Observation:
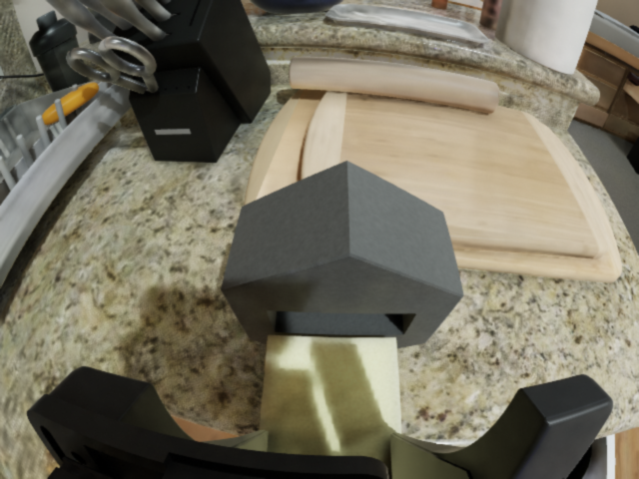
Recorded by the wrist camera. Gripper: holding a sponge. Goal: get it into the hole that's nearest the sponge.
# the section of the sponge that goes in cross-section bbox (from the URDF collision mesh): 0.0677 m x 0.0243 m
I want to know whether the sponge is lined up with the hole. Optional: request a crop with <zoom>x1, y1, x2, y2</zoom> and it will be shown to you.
<zoom>210, 229, 460, 479</zoom>
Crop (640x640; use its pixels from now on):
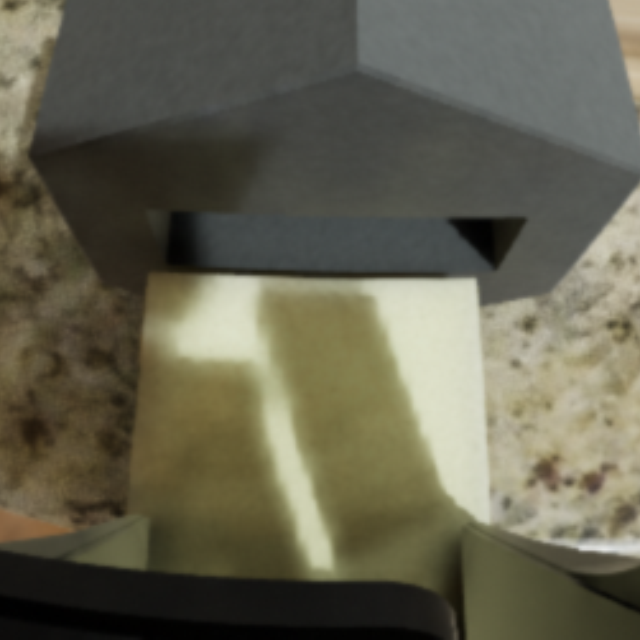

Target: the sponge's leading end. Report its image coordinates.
[311, 294]

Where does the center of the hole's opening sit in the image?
[335, 246]

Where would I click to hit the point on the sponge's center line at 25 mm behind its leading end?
[309, 407]

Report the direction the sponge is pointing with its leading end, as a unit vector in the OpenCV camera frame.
[0.04, -0.79, 0.61]

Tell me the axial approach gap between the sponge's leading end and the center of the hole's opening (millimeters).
4.9

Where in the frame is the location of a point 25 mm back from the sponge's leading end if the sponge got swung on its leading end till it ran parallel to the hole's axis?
[308, 407]

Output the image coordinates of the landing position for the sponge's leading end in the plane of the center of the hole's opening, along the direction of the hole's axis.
[312, 273]

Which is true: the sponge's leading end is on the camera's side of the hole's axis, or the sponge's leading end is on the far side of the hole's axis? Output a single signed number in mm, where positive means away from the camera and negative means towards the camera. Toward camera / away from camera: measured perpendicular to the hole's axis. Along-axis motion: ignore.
15.7

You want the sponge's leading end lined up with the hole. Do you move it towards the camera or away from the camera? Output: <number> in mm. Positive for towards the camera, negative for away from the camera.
15.7

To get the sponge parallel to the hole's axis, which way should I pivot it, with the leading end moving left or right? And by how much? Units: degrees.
0 degrees

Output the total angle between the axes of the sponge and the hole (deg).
1

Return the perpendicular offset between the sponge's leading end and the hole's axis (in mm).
16.3
